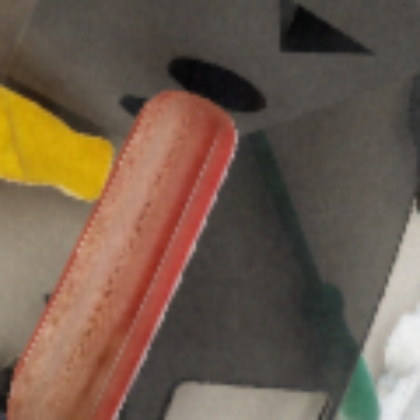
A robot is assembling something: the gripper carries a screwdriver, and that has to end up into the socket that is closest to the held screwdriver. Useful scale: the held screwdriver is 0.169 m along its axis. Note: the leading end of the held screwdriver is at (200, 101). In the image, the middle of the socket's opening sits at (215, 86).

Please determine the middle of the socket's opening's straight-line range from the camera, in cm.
12.3 cm

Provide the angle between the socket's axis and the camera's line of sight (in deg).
68.7°

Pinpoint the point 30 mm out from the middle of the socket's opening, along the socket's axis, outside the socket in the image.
(146, 236)

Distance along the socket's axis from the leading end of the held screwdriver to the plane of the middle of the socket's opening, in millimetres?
3.7 mm

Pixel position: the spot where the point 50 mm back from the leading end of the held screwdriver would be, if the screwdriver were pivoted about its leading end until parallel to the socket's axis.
(78, 358)

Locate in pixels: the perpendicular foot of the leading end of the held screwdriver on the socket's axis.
(208, 103)

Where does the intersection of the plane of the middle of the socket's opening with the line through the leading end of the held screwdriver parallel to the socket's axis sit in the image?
(208, 83)

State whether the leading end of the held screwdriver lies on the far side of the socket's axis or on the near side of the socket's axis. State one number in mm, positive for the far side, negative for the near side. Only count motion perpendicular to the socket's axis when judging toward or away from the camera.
+0.3
